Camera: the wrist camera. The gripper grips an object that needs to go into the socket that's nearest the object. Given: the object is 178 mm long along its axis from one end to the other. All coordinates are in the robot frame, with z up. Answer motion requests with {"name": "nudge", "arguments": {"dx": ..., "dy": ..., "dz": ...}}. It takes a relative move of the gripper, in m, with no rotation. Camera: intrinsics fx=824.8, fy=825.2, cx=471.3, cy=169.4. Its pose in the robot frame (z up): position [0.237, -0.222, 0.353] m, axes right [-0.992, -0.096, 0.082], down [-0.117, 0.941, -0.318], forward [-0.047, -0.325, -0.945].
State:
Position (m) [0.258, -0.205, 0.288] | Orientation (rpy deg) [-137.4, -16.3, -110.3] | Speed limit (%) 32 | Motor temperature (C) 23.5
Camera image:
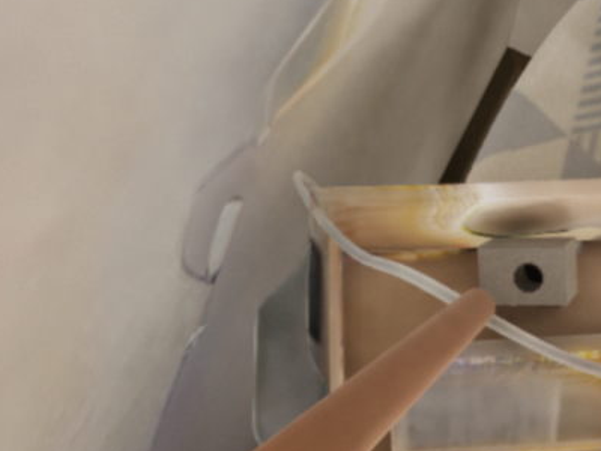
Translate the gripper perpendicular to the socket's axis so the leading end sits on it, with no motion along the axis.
{"name": "nudge", "arguments": {"dx": 0.004, "dy": 0.008, "dz": -0.005}}
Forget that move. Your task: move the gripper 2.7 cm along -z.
{"name": "nudge", "arguments": {"dx": 0.000, "dy": 0.000, "dz": -0.027}}
